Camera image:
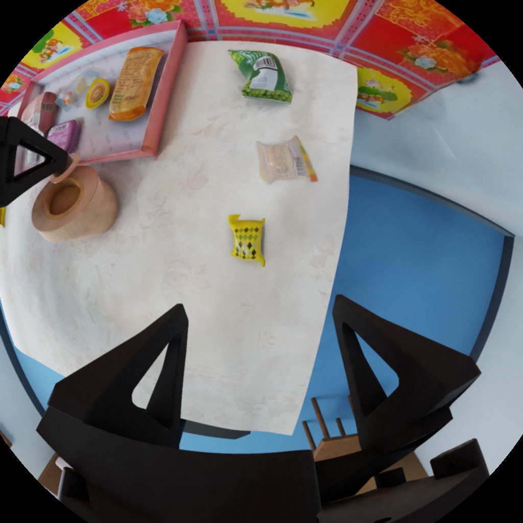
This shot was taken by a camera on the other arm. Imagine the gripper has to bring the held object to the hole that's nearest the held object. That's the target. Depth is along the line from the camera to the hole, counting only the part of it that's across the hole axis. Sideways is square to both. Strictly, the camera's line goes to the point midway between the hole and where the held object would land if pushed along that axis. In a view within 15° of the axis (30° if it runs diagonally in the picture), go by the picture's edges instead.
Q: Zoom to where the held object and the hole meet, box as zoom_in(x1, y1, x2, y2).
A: zoom_in(0, 110, 130, 240)
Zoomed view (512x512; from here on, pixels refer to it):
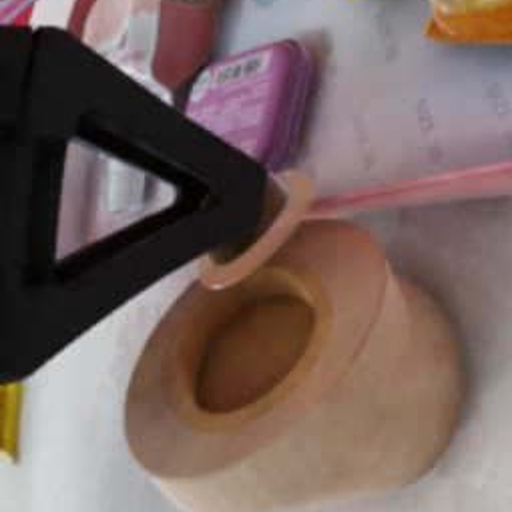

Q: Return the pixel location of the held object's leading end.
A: (257, 226)

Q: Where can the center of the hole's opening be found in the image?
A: (244, 334)

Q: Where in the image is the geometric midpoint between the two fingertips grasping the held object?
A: (243, 195)

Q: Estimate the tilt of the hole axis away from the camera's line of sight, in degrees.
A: 56°

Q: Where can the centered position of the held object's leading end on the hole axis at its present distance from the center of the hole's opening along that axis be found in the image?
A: (227, 306)

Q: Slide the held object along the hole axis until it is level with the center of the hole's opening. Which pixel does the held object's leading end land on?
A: (271, 254)

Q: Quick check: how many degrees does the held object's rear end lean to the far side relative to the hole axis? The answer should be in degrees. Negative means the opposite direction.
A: 10

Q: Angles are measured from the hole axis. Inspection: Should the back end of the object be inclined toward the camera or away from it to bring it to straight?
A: The back end should be inclined 10° toward the camera.

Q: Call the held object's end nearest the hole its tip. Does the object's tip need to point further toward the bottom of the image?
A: Yes

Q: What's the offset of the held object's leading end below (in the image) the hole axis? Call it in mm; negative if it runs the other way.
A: -17

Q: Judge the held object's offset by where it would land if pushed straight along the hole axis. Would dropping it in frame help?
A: Yes

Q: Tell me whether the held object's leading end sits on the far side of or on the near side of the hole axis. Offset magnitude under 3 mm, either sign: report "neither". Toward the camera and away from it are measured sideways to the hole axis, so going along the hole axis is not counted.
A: Far side

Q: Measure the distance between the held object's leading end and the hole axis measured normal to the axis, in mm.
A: 29 mm
